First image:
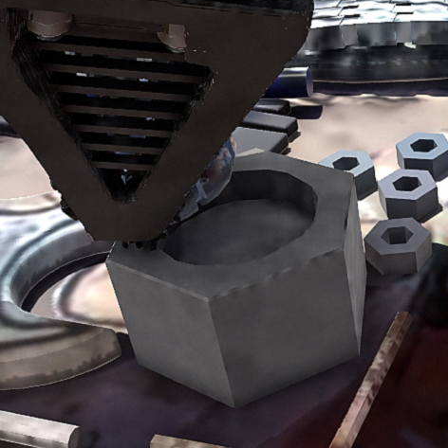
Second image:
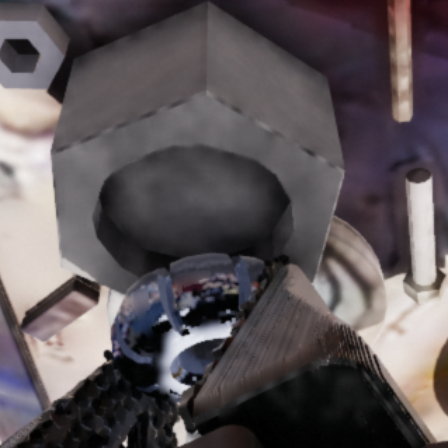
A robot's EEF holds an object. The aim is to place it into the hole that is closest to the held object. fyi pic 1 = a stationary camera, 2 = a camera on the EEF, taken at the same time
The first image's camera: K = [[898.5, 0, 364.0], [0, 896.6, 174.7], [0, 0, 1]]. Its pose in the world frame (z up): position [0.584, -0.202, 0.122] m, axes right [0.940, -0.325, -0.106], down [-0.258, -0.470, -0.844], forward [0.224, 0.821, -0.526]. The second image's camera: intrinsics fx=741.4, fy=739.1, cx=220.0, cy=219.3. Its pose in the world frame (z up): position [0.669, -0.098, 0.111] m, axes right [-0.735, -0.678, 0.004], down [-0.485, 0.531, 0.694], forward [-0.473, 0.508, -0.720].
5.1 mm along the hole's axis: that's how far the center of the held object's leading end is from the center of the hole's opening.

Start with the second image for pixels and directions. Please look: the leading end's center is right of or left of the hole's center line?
right
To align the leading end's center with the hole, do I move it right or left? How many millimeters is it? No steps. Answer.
2.0 mm left
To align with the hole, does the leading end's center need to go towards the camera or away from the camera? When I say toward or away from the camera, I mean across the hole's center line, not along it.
towards
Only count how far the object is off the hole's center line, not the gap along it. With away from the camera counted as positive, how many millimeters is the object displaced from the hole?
18.9 mm
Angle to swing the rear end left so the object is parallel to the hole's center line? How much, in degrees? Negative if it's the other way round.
10
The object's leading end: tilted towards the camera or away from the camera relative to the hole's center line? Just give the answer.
towards
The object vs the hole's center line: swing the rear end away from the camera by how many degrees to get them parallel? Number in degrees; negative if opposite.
-3
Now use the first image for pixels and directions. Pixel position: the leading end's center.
(166,185)
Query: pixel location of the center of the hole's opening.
(234,213)
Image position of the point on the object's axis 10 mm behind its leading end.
(151,154)
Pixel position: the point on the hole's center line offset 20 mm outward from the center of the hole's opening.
(219,143)
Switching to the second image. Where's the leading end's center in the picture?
(201,302)
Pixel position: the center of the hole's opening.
(194,224)
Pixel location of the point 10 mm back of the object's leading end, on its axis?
(209,341)
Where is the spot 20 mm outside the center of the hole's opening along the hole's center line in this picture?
(191,299)
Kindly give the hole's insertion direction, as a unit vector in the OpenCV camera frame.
[0.00, -0.69, 0.72]
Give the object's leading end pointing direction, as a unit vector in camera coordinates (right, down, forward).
[-0.18, -0.72, 0.67]
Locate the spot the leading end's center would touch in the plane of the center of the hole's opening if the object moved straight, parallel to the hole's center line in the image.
(202,285)
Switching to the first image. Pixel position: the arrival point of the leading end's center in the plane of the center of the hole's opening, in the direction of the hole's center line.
(171,202)
